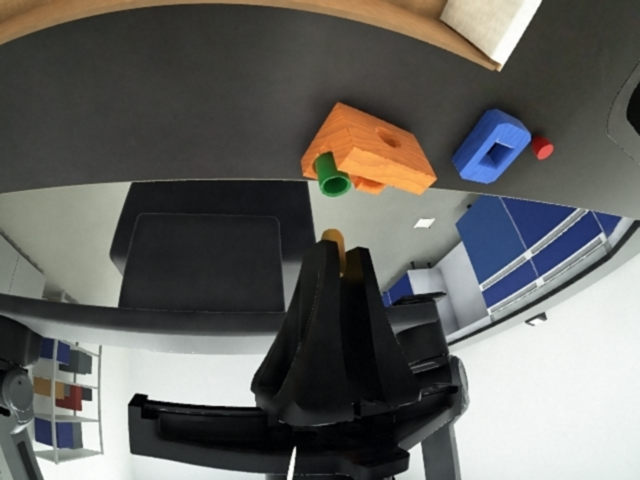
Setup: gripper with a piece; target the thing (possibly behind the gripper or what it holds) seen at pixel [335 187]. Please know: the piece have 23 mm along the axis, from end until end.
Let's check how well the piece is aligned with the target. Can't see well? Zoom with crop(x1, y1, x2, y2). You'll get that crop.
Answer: crop(270, 140, 370, 240)
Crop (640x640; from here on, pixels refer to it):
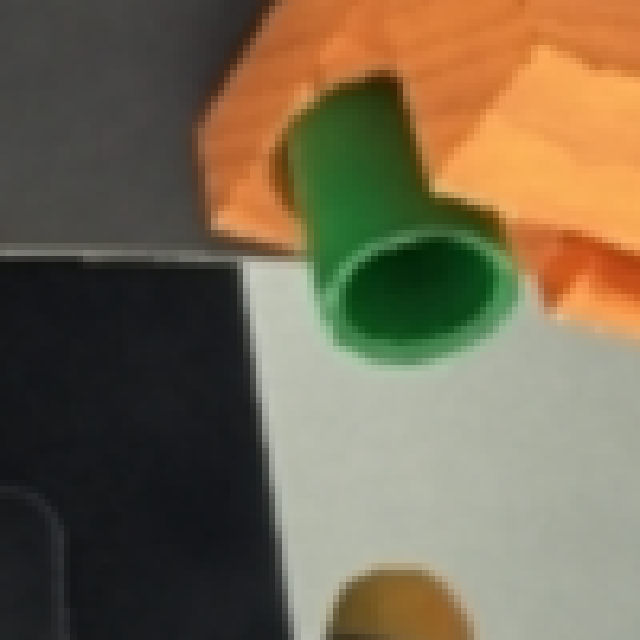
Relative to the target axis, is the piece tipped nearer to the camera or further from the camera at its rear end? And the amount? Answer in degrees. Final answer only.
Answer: further, 1°
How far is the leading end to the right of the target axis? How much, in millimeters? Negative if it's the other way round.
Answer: -7.5
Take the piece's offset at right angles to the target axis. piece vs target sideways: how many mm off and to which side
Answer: 7.5 mm, left
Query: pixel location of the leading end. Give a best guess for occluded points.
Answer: [392, 592]
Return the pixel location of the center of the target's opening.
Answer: [421, 301]
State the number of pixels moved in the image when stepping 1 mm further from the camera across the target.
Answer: 7.3
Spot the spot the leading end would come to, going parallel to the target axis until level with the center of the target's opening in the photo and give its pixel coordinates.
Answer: [333, 302]
